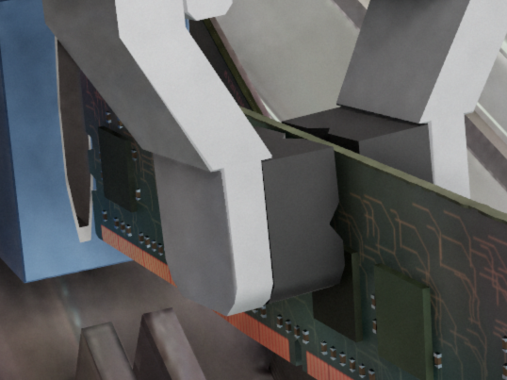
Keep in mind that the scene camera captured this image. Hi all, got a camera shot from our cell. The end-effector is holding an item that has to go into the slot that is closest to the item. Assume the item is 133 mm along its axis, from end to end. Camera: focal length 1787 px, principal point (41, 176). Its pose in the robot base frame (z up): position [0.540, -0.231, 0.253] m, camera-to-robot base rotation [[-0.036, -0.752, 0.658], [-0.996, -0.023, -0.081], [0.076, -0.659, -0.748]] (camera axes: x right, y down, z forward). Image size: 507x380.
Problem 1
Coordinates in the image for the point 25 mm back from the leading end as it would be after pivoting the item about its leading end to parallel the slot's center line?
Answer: (148, 184)
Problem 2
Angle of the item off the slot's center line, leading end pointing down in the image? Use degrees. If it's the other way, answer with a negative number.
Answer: 1
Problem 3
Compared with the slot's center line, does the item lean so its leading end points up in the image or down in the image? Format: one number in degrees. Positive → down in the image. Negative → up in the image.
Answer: 1
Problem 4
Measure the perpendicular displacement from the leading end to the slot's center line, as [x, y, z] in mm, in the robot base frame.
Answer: [0.0, 0.5, 0.2]
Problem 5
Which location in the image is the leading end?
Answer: (90, 141)
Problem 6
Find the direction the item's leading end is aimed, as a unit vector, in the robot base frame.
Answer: [0.78, 0.32, -0.54]
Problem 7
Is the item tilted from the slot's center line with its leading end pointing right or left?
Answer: left
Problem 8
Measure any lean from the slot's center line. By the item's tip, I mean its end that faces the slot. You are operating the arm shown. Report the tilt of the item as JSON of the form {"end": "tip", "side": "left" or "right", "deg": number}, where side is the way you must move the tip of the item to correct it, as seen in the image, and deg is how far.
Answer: {"end": "tip", "side": "right", "deg": 5}
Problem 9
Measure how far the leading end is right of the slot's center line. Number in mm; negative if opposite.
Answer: 0.5
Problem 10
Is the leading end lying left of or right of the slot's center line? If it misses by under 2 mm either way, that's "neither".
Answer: neither
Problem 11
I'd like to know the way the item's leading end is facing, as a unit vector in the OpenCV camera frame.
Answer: [-0.39, -0.23, 0.89]
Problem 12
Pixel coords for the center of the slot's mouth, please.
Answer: (75, 131)
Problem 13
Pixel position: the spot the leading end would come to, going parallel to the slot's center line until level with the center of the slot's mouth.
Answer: (78, 132)
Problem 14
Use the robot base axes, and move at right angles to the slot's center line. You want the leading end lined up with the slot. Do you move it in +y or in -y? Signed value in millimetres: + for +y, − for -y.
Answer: 0.5
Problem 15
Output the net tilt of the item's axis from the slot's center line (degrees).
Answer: 5
